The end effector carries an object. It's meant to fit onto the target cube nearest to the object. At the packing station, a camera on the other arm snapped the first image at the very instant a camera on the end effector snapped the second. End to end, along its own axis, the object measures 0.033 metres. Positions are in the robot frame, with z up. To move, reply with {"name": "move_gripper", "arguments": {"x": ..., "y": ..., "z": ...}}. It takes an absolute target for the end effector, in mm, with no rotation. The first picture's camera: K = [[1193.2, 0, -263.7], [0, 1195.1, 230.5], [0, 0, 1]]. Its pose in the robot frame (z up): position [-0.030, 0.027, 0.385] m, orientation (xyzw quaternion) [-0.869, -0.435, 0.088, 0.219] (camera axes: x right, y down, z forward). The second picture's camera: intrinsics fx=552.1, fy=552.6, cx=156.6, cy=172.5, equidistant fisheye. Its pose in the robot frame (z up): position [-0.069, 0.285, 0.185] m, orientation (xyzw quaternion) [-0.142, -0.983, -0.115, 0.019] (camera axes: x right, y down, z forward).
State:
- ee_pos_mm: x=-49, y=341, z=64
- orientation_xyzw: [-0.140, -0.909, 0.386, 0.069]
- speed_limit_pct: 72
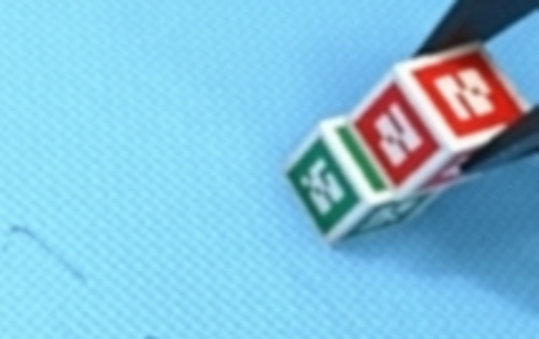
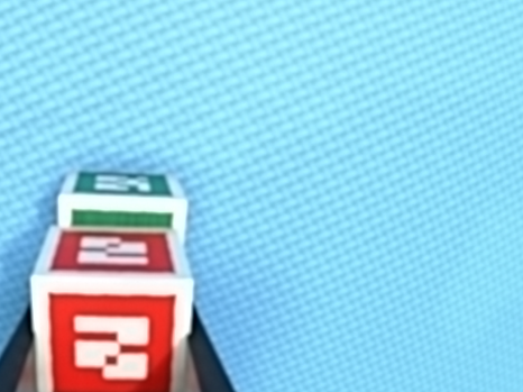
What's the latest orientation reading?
[-0.140, -0.909, 0.386, 0.069]

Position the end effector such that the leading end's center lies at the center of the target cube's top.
{"name": "move_gripper", "arguments": {"x": -53, "y": 334, "z": 63}}
